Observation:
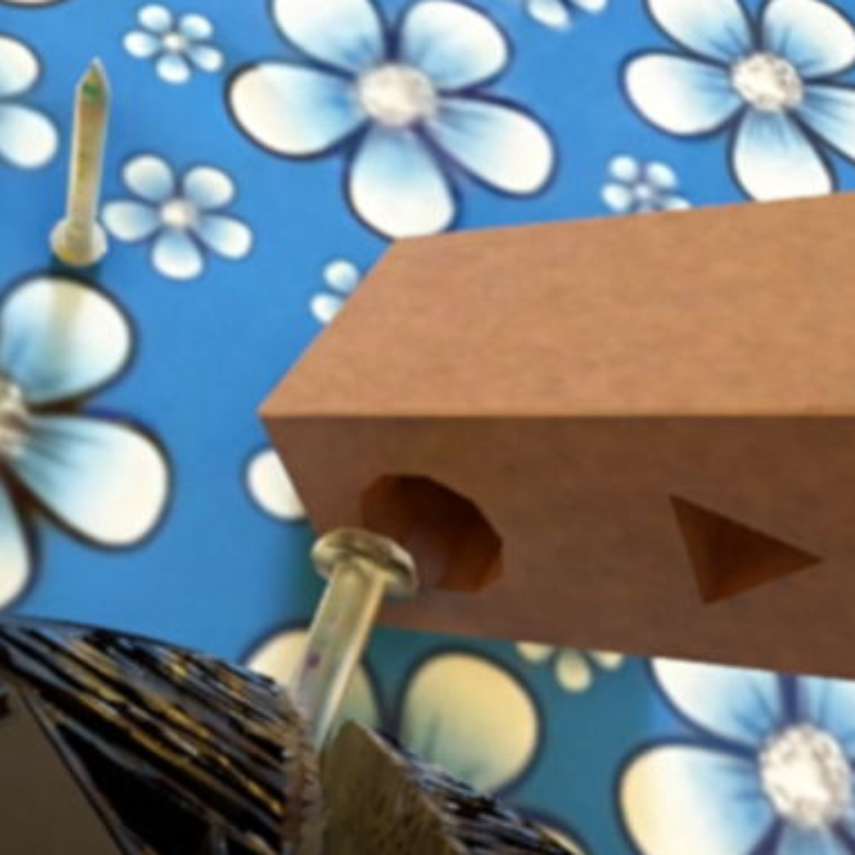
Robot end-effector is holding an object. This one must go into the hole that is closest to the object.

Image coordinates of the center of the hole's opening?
[430, 534]
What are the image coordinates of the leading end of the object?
[372, 547]
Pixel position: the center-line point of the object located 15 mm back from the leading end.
[323, 672]
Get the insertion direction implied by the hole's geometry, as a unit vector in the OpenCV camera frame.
[0.48, -0.59, 0.65]
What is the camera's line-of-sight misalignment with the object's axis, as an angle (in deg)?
63°
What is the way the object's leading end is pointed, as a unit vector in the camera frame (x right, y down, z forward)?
[0.36, -0.76, 0.53]
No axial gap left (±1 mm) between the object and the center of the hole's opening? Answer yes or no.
Yes
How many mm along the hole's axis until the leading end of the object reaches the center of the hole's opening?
0.9 mm
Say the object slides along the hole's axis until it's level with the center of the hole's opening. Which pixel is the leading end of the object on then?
[376, 541]
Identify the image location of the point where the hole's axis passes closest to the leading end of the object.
[426, 540]
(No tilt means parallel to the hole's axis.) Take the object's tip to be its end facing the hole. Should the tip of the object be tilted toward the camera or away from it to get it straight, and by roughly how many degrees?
Away from the camera, 9°
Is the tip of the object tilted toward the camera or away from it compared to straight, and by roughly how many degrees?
Toward the camera, 9°
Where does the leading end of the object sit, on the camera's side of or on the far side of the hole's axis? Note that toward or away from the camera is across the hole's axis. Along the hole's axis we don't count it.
Far side
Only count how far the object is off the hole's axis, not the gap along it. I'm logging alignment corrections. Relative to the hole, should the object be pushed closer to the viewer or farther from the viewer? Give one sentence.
It should be pushed closer to the viewer.
